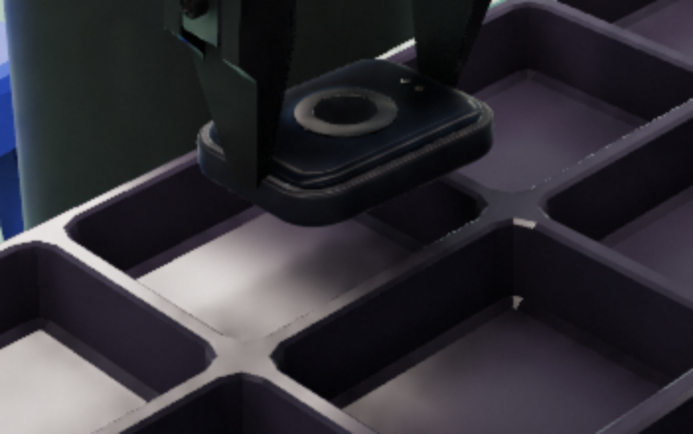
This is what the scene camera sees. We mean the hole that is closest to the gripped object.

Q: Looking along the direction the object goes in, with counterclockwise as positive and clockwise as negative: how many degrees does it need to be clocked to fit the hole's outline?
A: 3°
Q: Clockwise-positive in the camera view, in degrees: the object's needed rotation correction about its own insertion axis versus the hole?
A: -3°
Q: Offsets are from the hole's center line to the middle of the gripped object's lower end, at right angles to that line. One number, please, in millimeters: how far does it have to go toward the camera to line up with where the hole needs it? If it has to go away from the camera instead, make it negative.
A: -3.4 mm
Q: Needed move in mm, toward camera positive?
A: -3.4 mm
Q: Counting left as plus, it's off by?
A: -13.9 mm
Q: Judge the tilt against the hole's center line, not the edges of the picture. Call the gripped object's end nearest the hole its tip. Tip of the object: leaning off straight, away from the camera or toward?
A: Toward
